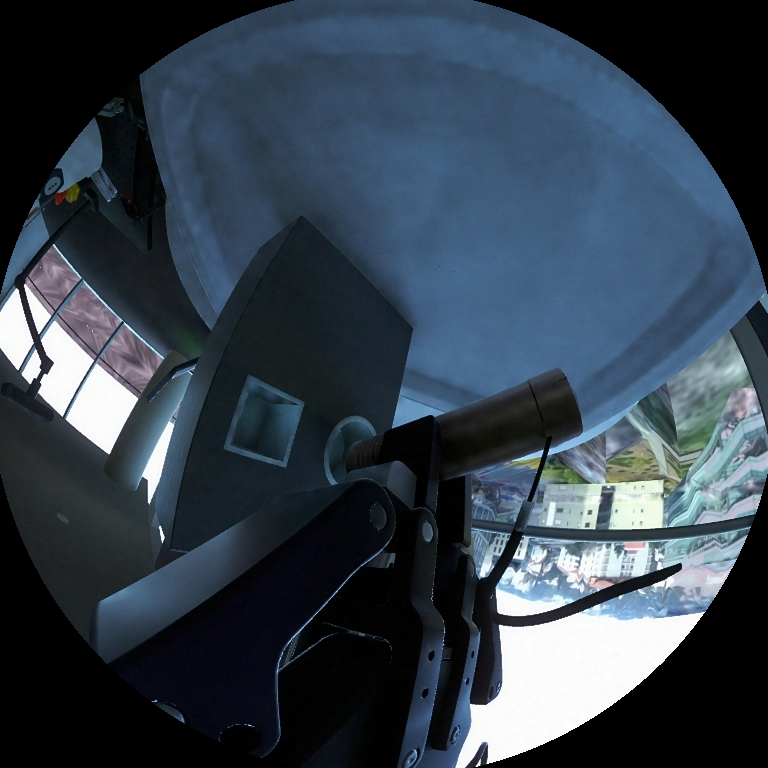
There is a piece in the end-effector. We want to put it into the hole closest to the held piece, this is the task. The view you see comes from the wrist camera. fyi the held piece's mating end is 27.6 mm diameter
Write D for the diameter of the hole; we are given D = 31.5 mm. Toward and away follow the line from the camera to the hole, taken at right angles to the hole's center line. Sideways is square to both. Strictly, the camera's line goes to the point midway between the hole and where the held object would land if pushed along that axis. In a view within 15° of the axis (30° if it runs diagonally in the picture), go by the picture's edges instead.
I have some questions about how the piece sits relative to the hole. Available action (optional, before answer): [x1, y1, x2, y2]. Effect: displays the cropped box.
[280, 360, 590, 670]
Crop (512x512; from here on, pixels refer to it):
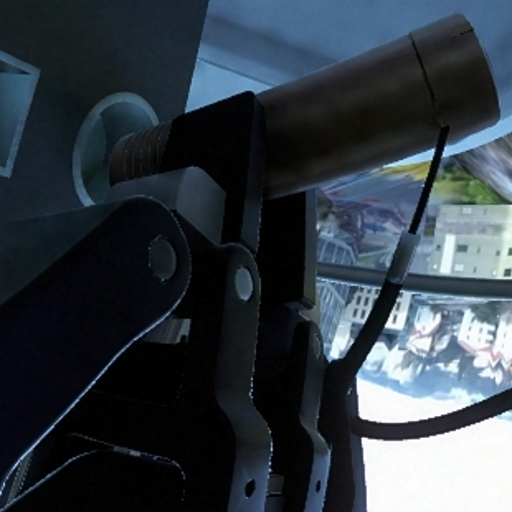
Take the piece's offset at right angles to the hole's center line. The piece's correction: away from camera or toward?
Toward the camera.
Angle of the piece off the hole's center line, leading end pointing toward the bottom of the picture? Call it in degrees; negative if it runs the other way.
22
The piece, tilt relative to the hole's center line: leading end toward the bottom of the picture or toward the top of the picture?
Down
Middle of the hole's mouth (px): (122, 157)
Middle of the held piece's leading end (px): (141, 182)
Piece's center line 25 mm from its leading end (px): (218, 160)
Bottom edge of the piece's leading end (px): (146, 230)
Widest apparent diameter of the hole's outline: 110 px
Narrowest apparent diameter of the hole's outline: 76 px
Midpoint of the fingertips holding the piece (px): (247, 148)
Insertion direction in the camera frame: [-0.80, 0.03, 0.60]
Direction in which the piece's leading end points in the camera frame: [-0.81, 0.38, 0.46]
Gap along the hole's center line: 5 mm
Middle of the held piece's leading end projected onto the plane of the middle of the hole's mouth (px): (127, 179)
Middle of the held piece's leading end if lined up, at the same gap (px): (136, 159)
